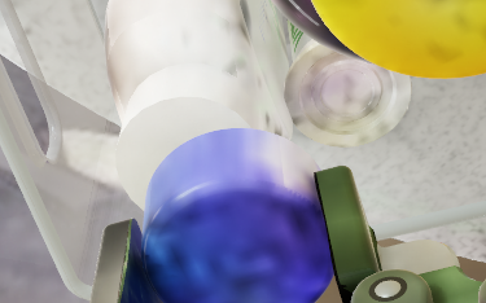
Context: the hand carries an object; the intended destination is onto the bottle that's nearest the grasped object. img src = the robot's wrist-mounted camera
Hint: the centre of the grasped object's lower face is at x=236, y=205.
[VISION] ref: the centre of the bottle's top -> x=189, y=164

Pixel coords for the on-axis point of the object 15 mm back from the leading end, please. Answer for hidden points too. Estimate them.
x=240, y=255

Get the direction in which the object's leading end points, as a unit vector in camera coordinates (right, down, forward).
[0.06, -0.55, 0.83]

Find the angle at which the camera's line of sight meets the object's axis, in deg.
40°

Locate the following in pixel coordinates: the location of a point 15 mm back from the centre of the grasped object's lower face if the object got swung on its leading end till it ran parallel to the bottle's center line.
x=237, y=249

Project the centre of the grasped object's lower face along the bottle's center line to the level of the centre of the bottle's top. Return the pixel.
x=235, y=134

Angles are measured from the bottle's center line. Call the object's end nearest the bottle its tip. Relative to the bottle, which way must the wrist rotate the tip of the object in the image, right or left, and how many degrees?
Right, 2 degrees

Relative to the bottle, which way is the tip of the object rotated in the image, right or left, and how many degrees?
Left, 2 degrees

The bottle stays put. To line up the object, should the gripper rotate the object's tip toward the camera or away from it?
Rotate the tip 5° away from the camera.

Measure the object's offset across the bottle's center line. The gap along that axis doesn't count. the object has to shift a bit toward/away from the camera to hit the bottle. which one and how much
away, 8.5 mm

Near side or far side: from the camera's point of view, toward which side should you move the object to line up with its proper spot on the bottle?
Far side
